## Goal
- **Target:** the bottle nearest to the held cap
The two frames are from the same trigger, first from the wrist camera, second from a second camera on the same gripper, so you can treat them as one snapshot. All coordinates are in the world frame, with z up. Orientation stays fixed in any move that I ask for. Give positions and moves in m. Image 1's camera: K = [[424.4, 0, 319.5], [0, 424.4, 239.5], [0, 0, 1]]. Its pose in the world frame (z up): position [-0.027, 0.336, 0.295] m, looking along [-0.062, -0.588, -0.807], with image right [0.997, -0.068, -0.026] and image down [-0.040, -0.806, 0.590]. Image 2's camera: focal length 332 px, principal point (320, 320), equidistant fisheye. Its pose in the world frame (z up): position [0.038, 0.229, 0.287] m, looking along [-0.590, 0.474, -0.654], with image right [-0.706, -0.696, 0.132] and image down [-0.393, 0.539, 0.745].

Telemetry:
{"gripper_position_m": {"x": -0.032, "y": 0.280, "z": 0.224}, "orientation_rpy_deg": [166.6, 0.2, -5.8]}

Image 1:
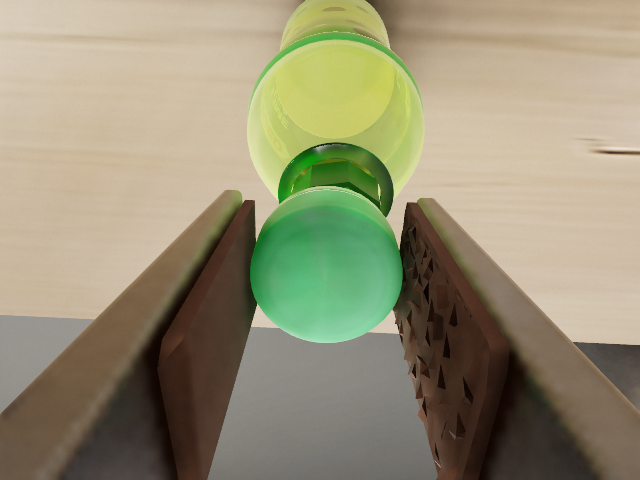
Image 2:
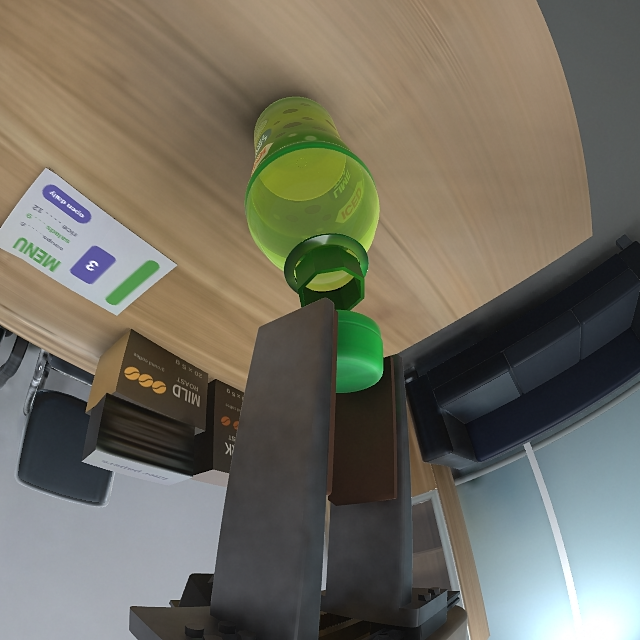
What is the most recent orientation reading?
[166.6, 0.2, -5.8]
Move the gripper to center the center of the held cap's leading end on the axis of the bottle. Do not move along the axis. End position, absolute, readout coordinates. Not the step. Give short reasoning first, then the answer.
Now at {"x": -0.032, "y": 0.280, "z": 0.224}
Move by {"x": 0.002, "y": -0.003, "z": 0.000}
x: -0.032 + 0.002 = -0.030
y: 0.280 - 0.003 = 0.277
z: 0.224 + 0.000 = 0.224
Final answer: {"x": -0.030, "y": 0.277, "z": 0.224}
